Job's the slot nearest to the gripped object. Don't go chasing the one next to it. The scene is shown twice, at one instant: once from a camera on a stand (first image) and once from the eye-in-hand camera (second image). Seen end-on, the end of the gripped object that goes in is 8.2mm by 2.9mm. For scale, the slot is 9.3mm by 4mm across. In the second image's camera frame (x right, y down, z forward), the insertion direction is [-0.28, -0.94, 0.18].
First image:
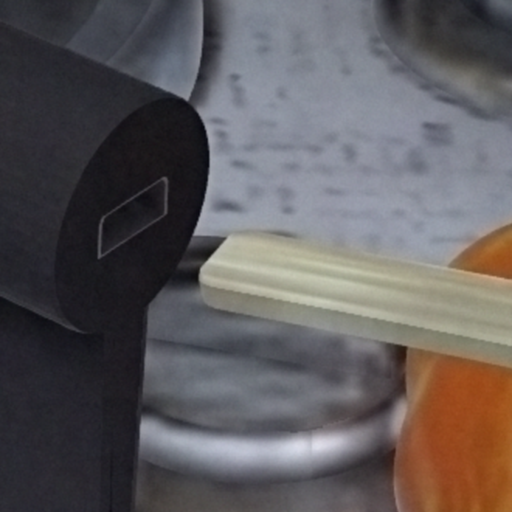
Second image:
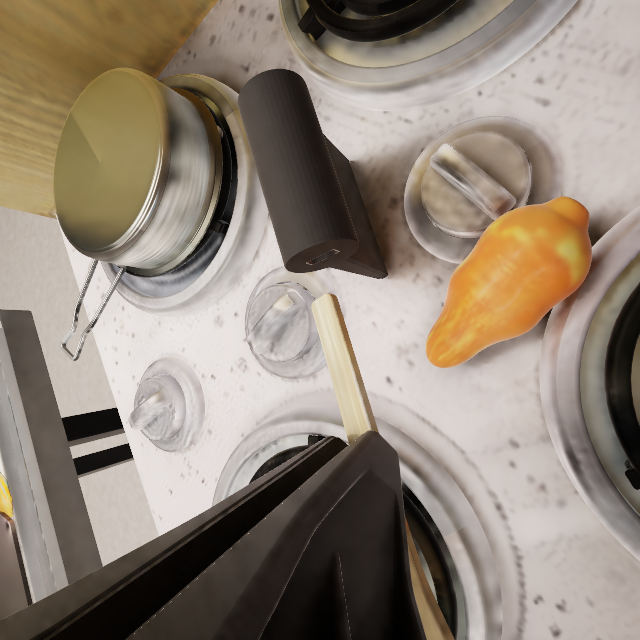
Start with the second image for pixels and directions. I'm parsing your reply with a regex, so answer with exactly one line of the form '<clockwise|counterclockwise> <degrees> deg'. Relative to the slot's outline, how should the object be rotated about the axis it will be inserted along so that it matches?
clockwise 10 deg
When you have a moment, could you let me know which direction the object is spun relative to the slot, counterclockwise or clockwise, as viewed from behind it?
Counterclockwise
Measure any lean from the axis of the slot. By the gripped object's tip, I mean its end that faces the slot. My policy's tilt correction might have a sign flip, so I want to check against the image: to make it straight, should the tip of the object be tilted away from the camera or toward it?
The tip should be tilted toward the camera.
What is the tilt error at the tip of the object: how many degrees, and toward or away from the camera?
12° away from the camera
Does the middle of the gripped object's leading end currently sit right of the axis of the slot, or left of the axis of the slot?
Left
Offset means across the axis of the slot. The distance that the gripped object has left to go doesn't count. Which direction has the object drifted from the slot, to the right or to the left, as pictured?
It has drifted to the left.
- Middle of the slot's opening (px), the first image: (133, 216)
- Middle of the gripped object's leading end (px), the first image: (218, 264)
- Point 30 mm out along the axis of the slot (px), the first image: (406, 339)
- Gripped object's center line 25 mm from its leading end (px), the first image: (465, 312)
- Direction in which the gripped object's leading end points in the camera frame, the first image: [-0.82, -0.18, 0.54]
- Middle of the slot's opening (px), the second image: (322, 257)
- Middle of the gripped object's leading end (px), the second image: (322, 298)
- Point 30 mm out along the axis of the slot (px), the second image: (353, 354)
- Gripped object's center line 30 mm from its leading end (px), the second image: (352, 399)
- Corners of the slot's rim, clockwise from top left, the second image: (306, 262), (332, 249), (338, 252), (312, 264)
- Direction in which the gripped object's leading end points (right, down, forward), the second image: [-0.25, -0.89, 0.38]
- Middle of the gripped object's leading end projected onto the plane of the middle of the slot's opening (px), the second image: (310, 260)
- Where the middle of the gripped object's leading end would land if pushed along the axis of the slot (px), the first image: (111, 216)
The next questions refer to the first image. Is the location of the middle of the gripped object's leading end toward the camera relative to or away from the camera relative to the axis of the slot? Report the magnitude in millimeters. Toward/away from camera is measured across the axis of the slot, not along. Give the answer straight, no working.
Toward, 3.5 mm
